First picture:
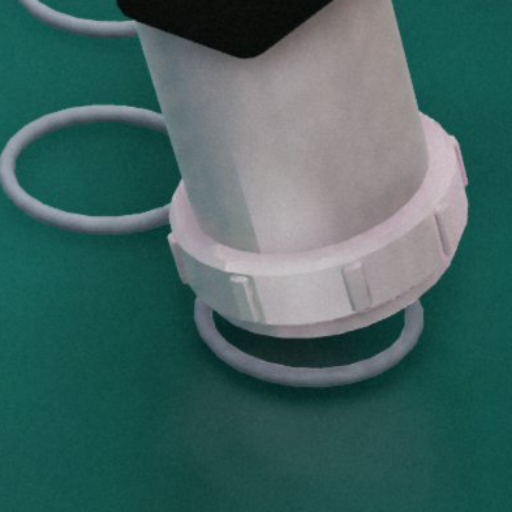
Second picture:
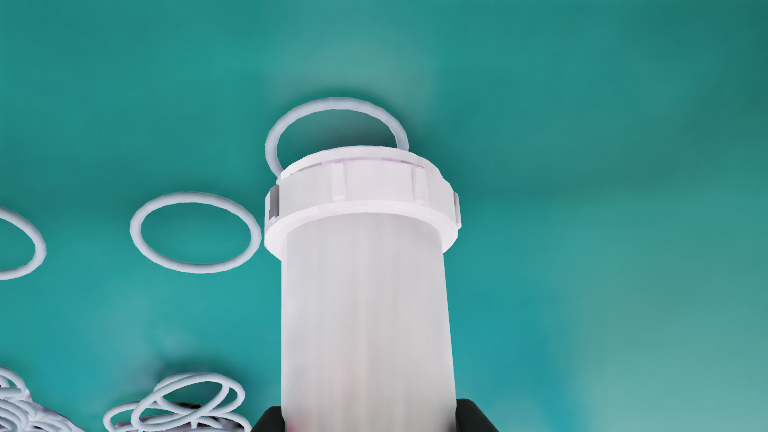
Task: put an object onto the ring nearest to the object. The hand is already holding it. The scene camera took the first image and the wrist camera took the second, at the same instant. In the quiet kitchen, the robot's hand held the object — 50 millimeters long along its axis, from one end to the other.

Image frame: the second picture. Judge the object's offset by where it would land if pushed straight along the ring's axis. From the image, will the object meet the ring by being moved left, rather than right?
Yes

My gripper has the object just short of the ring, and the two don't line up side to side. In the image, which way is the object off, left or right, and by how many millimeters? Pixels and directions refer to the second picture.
Right, 3.4 mm

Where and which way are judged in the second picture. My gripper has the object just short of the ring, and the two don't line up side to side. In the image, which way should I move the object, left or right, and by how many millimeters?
Left, 3.4 mm

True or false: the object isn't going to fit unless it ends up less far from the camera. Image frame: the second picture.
False

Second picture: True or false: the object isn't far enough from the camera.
True

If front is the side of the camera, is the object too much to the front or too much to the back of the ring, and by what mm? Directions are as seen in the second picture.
Too much to the front, 1.9 mm.

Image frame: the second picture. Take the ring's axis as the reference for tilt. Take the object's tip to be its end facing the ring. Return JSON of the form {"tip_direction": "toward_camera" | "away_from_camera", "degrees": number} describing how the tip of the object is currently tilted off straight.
{"tip_direction": "toward_camera", "degrees": 15}

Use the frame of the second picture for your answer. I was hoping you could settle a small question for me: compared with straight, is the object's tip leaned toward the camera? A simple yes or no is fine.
Yes
